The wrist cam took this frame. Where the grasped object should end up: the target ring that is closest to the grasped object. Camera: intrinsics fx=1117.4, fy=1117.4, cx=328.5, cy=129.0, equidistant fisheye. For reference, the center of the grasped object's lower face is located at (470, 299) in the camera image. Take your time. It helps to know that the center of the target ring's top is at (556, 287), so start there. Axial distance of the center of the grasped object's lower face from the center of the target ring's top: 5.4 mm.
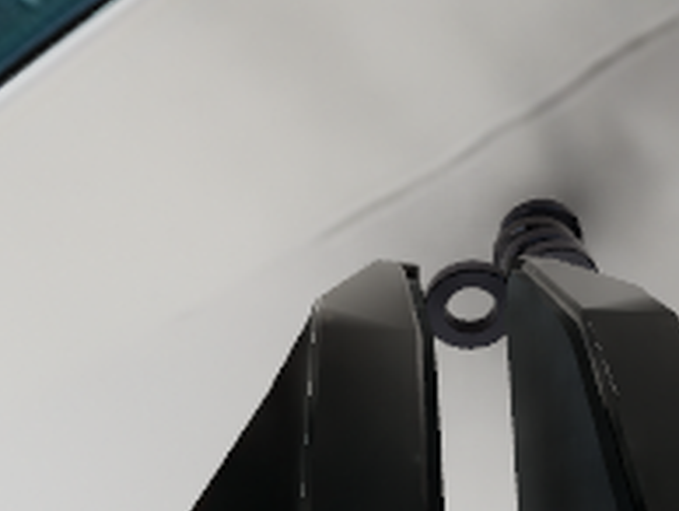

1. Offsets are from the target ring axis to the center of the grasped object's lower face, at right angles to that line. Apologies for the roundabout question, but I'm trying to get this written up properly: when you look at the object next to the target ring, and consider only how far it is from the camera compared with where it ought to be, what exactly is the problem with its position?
It's too close to the camera
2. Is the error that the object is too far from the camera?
No
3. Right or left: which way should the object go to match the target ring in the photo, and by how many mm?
Right, 8.9 mm
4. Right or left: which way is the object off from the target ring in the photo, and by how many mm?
Left, 8.9 mm
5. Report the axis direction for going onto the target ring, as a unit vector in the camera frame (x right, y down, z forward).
[0.03, -0.41, 0.91]
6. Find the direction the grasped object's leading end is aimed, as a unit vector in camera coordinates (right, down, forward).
[0.04, -0.40, 0.92]
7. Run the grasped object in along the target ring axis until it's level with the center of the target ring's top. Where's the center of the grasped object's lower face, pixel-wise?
(466, 271)
